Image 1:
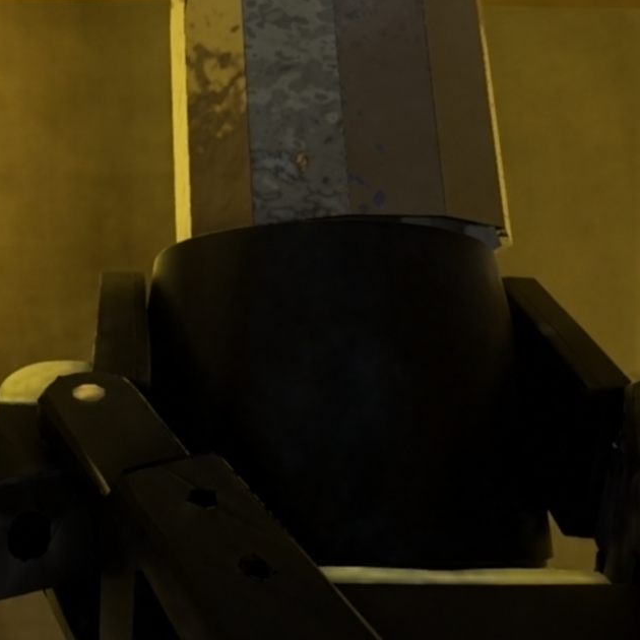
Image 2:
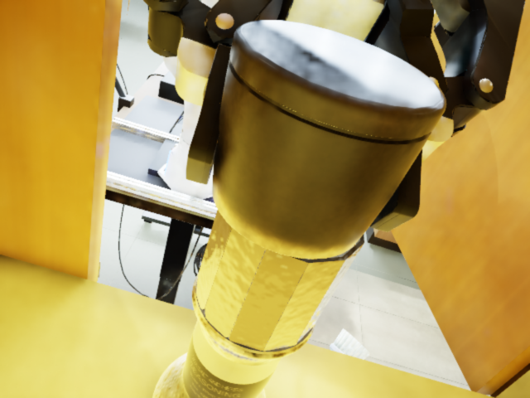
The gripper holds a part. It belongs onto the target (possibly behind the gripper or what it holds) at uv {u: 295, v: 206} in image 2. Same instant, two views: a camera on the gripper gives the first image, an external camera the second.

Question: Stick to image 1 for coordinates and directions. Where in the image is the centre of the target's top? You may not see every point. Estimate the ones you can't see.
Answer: [340, 253]
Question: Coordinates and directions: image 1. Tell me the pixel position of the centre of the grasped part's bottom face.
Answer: [319, 258]
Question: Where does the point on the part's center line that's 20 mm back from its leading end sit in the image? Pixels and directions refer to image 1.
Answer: [326, 391]
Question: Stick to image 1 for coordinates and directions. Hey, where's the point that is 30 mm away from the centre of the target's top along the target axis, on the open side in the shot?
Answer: [356, 457]
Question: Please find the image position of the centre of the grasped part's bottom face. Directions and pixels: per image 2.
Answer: [287, 204]
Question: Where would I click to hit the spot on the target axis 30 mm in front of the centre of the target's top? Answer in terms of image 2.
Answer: [329, 130]
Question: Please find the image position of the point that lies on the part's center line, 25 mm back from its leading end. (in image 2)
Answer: [312, 140]
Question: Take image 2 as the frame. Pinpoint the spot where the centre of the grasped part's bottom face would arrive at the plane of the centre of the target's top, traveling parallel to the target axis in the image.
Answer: [286, 205]
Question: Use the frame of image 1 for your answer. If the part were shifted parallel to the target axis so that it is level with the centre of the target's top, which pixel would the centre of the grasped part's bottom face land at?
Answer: [319, 254]
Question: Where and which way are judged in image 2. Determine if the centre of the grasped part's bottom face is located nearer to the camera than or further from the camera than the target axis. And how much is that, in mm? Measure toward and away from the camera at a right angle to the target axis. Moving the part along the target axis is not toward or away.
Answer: 1.5 mm nearer
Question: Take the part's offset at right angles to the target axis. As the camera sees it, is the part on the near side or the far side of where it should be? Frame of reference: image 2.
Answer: the near side
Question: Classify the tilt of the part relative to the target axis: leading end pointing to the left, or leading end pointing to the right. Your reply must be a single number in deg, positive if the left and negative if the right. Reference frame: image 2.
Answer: -1
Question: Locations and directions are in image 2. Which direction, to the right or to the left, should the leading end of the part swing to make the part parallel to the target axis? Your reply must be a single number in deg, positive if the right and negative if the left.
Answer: -1
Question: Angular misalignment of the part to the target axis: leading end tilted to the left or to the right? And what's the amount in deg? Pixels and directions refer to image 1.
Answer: 1° right
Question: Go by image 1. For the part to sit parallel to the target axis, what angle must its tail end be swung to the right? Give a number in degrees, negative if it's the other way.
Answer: 1
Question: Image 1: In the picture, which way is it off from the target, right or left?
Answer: left
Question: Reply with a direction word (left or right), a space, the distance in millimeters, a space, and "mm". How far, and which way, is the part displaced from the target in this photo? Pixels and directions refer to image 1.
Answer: left 3.2 mm
